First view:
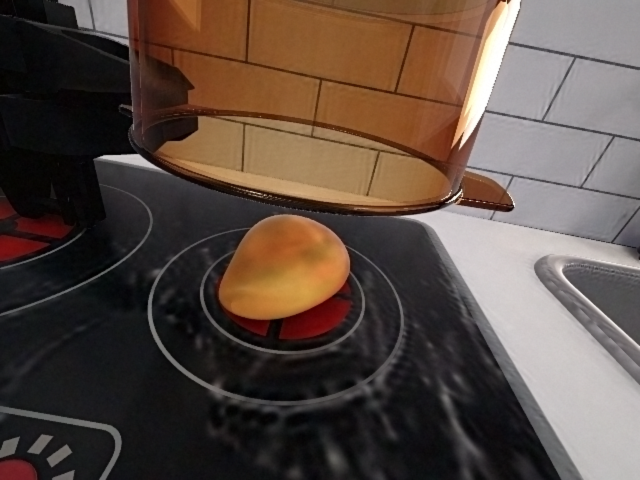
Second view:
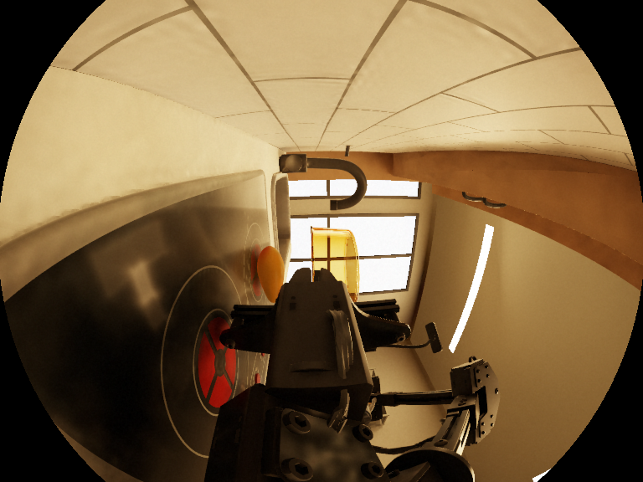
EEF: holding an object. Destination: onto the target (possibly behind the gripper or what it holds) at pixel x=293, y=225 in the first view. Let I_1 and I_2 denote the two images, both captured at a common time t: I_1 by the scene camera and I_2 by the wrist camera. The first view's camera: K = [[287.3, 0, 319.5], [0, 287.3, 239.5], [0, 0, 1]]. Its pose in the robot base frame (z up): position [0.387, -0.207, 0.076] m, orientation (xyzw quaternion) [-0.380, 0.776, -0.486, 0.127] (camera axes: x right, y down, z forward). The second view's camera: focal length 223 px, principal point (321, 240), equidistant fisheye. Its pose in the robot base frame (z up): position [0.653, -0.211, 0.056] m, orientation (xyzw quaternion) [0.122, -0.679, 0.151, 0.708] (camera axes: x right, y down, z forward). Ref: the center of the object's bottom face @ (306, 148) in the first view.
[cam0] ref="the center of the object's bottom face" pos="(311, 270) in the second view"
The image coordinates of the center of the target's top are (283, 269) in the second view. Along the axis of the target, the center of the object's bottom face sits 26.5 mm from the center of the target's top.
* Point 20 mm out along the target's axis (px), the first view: (301, 167)
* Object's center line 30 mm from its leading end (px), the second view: (343, 269)
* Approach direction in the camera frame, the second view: [-1.00, 0.03, -0.05]
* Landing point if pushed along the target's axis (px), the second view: (284, 271)
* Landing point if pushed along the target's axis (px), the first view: (294, 229)
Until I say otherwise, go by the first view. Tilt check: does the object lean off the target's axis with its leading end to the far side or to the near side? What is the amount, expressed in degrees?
0 deg
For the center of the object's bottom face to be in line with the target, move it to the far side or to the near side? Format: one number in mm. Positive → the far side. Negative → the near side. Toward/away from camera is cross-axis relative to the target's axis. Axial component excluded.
+2.4
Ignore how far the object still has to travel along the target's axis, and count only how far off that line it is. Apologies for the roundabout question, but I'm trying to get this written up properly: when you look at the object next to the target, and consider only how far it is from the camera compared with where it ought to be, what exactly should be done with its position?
Move it farther from the camera
